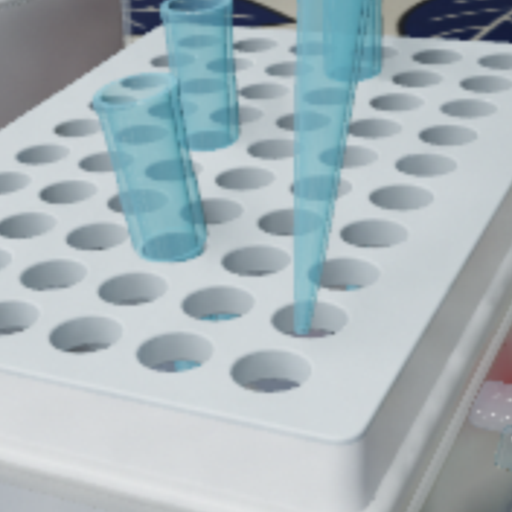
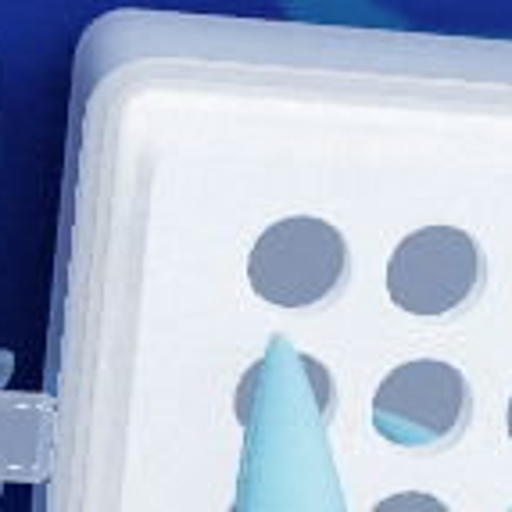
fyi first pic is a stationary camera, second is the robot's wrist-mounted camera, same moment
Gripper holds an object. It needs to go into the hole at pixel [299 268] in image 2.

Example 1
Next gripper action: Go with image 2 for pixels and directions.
Tilt the object's tail end 6° right, pivoting on its leading end. Move the object 2 mm right and 5 mm up in the image. Then push it straight in.
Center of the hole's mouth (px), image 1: (271, 368)
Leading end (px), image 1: (302, 330)
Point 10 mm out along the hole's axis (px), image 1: (267, 279)
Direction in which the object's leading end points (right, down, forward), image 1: [-0.01, 0.83, 0.56]
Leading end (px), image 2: (279, 341)
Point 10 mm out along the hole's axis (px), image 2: (316, 296)
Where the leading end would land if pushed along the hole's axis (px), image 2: (276, 336)
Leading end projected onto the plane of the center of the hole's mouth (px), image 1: (302, 343)
